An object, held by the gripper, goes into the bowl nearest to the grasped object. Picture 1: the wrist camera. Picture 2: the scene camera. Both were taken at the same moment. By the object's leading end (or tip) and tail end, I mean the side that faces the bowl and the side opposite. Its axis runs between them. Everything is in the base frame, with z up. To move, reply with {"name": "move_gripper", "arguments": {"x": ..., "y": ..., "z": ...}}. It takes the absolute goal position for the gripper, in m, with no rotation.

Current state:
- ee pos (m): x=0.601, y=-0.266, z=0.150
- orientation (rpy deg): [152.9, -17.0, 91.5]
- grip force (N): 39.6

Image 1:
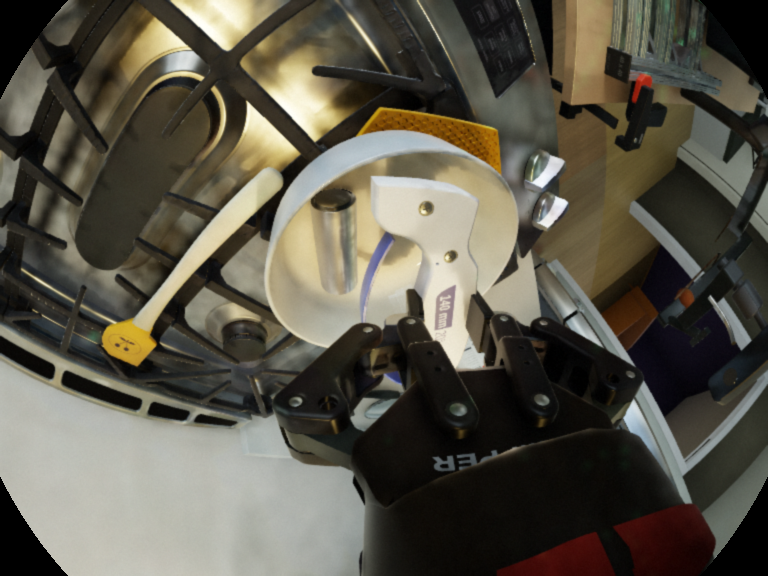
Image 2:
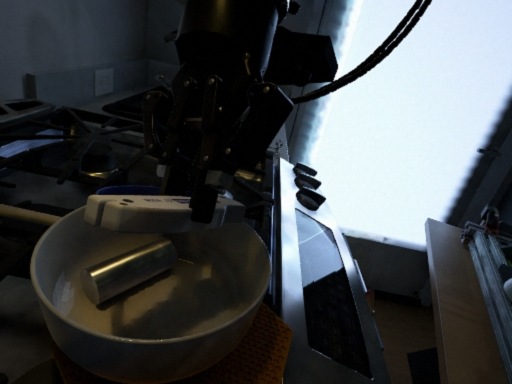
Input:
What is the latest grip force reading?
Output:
39.6 N
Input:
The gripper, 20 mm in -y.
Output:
{"name": "move_gripper", "arguments": {"x": 0.601, "y": -0.286, "z": 0.150}}
